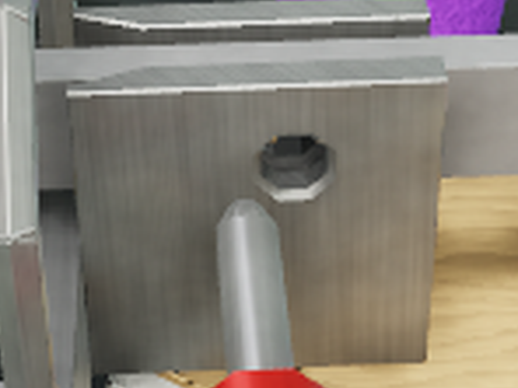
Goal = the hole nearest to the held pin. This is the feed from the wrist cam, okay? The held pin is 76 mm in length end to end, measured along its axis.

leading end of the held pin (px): [244, 208]
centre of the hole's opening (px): [295, 166]
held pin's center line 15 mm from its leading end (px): [252, 293]
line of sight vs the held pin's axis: 46°
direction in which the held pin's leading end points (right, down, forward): [-0.04, -0.69, 0.73]
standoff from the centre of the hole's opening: 5 mm
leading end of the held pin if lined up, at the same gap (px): [297, 188]
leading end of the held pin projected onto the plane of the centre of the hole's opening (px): [242, 186]
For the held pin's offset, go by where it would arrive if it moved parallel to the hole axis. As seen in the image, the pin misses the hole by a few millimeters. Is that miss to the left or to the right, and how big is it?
To the left, 7 mm
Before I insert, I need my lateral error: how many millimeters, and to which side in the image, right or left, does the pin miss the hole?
7 mm, left
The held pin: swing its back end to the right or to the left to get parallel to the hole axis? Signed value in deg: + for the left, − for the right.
1
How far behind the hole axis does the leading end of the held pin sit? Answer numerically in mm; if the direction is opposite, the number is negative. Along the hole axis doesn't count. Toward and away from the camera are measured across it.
3
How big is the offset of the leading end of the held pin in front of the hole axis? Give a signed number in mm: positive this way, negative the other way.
-3
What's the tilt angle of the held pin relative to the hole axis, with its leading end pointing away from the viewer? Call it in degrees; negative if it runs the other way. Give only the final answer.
-8
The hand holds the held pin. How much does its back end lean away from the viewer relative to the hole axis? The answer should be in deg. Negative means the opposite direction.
8
